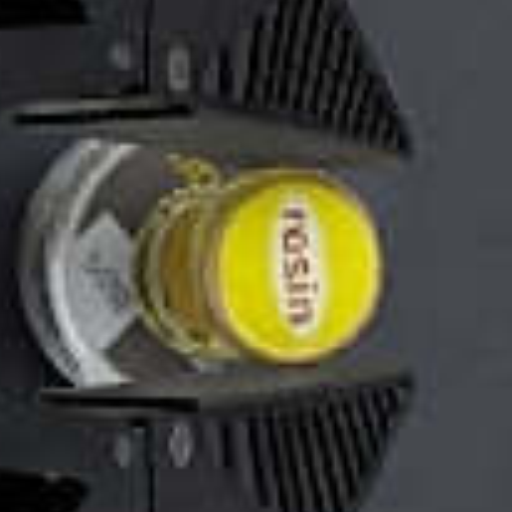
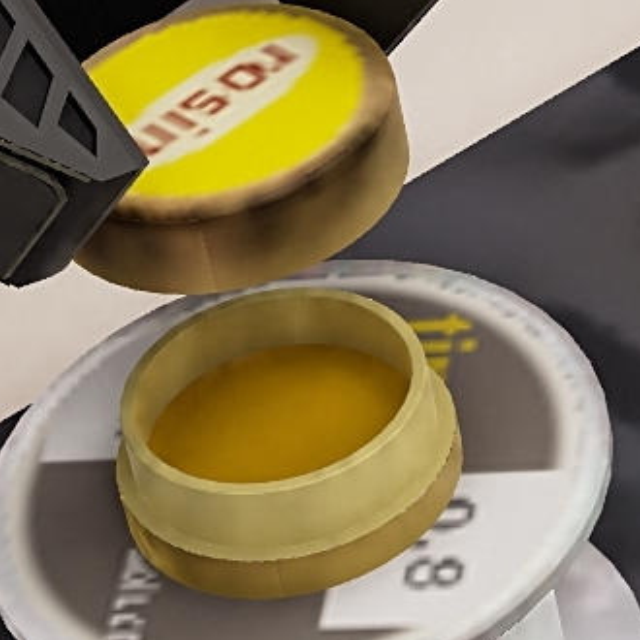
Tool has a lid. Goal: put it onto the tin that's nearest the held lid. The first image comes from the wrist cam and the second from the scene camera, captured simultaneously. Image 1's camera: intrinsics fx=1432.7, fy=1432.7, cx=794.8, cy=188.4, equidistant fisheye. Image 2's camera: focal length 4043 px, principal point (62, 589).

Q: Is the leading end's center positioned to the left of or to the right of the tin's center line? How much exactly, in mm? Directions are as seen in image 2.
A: Right, 1 mm
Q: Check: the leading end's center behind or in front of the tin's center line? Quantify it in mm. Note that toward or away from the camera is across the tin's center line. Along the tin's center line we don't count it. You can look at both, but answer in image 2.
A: 0 mm
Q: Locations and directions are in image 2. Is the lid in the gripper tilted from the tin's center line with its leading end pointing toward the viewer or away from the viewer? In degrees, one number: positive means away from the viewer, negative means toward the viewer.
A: -2
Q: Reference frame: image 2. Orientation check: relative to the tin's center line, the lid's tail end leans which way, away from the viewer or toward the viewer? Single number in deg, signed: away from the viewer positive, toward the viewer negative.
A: 2
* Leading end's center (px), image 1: (279, 267)
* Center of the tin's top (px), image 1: (232, 271)
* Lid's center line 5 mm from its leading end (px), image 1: (290, 266)
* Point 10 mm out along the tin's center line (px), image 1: (253, 271)
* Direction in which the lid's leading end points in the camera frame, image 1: [-0.65, 0.06, 0.75]
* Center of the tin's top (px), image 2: (271, 386)
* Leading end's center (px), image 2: (229, 181)
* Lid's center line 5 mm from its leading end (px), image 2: (217, 131)
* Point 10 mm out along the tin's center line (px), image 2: (250, 297)
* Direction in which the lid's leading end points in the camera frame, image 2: [0.22, 0.74, 0.64]
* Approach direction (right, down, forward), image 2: [0.21, 0.72, 0.66]
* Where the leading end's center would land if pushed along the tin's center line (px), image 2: (276, 381)
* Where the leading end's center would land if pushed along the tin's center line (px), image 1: (231, 267)
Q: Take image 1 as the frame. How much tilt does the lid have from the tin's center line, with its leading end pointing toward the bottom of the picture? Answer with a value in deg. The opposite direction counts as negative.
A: 1
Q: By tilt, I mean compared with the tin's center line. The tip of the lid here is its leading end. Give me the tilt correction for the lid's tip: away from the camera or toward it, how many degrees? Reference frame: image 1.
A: Toward the camera, 2°
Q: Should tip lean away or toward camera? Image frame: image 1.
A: toward
